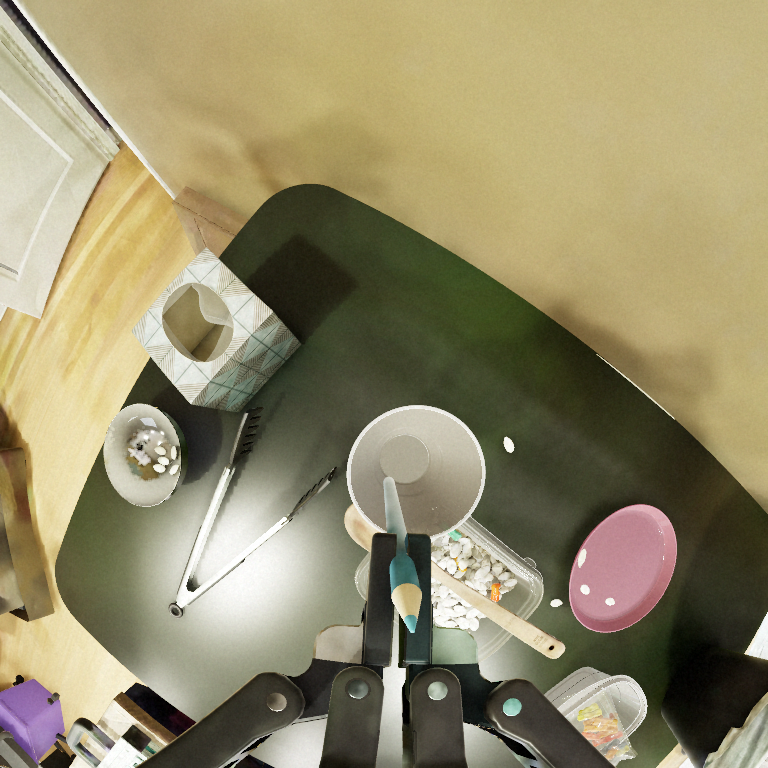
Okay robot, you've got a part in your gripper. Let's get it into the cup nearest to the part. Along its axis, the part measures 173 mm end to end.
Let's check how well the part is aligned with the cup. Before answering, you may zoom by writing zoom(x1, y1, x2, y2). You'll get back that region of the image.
zoom(240, 360, 530, 650)
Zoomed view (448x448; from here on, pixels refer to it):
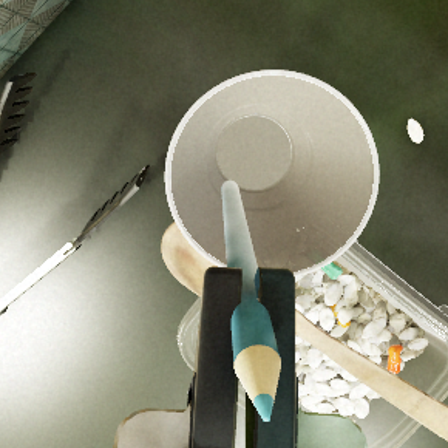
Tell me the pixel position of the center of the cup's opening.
[273, 177]
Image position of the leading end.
[229, 188]
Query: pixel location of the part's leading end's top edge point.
[229, 179]
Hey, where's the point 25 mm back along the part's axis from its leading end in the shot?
[231, 199]
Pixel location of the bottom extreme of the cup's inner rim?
[273, 277]
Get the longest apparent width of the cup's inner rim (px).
205
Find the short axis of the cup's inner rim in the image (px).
199
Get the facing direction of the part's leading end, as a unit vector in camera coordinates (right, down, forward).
[-0.01, 0.09, 1.00]
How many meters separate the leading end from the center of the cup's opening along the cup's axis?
Hard to tell from nearly end-on: roughly 0.0060 to 0.0330 m. A look from the side would settle it.
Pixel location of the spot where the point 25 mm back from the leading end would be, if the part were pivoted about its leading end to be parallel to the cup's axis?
[230, 196]
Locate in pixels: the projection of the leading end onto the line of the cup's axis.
[279, 184]
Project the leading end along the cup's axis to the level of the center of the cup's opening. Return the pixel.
[229, 180]
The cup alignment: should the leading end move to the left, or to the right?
Right
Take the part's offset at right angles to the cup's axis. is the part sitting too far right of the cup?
no
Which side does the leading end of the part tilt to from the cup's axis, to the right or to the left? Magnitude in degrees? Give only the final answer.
1° left
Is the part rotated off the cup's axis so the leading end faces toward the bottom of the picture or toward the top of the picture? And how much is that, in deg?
3° up
